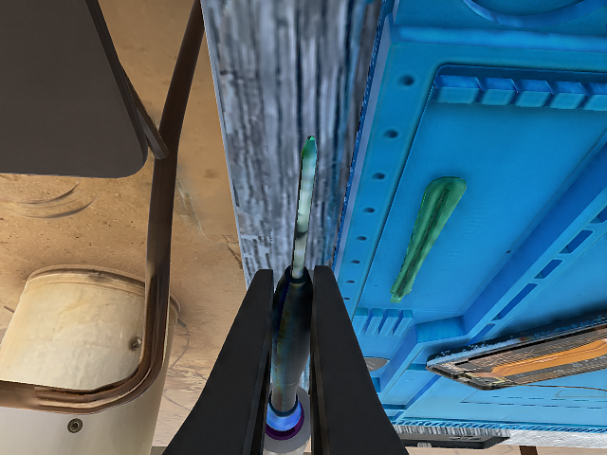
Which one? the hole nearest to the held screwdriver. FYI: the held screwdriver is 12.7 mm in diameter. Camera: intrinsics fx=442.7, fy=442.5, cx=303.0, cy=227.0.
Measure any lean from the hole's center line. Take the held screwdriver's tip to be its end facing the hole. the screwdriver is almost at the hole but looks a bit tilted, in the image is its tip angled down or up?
its tip is angled down.
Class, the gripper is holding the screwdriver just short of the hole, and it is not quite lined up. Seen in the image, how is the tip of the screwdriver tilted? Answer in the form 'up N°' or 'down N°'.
down 6°
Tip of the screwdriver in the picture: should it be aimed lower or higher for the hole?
higher
